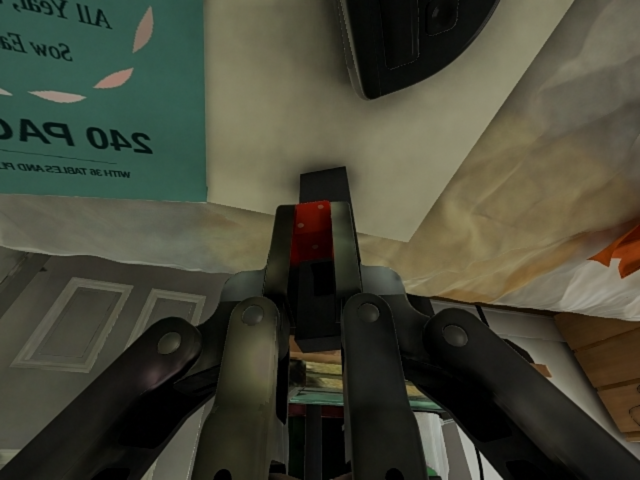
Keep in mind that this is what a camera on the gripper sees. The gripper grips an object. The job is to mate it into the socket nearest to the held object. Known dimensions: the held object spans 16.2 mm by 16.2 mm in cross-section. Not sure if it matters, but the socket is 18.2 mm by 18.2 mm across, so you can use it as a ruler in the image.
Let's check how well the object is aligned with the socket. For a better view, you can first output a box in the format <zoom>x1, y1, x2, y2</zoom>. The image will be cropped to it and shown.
<zoom>260, 210, 390, 340</zoom>
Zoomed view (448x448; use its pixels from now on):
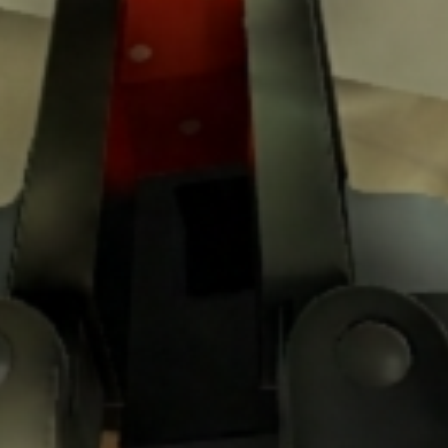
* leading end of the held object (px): [184, 120]
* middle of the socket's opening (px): [237, 231]
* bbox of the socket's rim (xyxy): [170, 168, 312, 299]
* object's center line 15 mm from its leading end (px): [176, 27]
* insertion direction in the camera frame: [0.19, 0.65, 0.74]
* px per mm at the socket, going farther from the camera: 6.2
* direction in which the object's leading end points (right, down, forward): [0.04, 0.67, 0.74]
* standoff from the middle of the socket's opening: 22.1 mm
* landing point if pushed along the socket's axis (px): [217, 225]
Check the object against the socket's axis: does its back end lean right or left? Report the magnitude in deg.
right, 8.5°
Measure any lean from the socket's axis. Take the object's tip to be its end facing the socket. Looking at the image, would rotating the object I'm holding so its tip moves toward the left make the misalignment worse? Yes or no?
Yes
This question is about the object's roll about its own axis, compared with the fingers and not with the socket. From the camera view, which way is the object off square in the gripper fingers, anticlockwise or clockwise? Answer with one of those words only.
anticlockwise
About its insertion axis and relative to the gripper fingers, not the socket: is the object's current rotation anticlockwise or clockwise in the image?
anticlockwise
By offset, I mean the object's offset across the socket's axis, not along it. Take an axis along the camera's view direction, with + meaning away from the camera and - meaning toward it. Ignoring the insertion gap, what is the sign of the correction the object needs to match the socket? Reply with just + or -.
-
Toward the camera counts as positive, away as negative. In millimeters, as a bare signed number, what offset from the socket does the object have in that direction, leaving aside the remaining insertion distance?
-1.9
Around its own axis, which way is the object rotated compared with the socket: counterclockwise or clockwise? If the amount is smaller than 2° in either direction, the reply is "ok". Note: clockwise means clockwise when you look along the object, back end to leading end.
counterclockwise
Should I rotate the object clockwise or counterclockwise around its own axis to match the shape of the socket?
clockwise
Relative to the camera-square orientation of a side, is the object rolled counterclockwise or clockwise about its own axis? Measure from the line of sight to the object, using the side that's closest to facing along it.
counterclockwise
